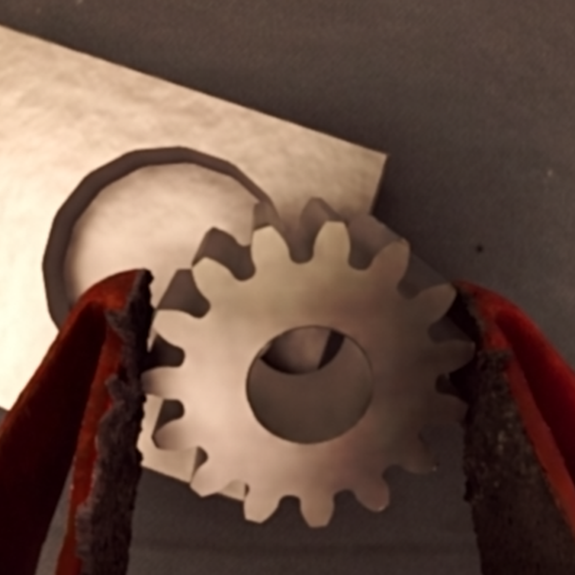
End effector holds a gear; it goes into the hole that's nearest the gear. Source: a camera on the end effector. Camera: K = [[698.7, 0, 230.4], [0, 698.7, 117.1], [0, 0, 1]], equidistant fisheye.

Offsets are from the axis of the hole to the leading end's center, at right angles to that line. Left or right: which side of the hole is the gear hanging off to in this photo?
right

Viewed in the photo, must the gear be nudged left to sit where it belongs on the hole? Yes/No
Yes

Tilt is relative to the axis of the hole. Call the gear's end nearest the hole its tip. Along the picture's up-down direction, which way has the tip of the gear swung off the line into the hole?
Upward

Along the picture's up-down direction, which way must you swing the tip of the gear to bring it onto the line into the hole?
Downward

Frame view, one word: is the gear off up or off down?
down

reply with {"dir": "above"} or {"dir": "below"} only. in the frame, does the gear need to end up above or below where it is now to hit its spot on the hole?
{"dir": "above"}
